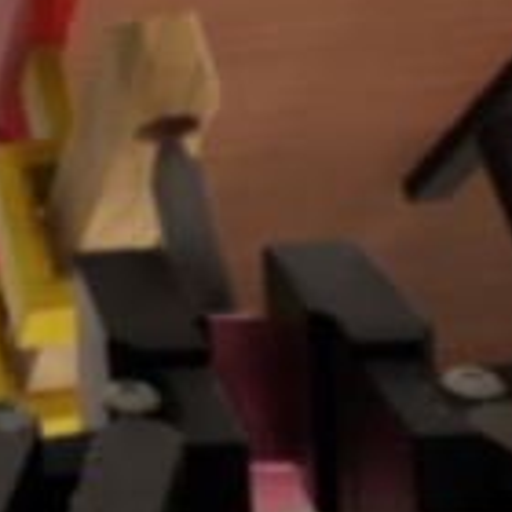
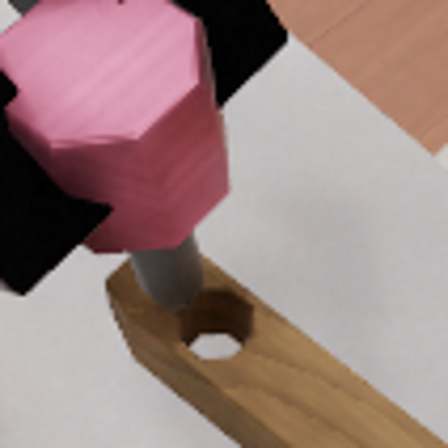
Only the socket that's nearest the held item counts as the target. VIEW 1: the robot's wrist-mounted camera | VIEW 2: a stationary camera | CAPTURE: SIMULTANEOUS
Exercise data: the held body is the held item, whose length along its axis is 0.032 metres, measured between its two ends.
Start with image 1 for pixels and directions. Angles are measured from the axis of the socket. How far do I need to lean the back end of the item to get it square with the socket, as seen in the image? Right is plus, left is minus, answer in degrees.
4°
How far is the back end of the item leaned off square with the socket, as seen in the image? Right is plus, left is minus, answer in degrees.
-4°
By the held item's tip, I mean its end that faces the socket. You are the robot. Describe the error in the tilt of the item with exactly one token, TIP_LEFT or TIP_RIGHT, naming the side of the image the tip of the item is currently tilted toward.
TIP_RIGHT
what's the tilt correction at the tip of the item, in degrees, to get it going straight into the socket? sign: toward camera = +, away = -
+8°
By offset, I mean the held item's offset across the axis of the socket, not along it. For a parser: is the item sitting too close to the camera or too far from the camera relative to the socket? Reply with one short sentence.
It is too close to the camera.
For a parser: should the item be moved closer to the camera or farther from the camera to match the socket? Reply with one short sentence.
It should be moved farther from the camera.
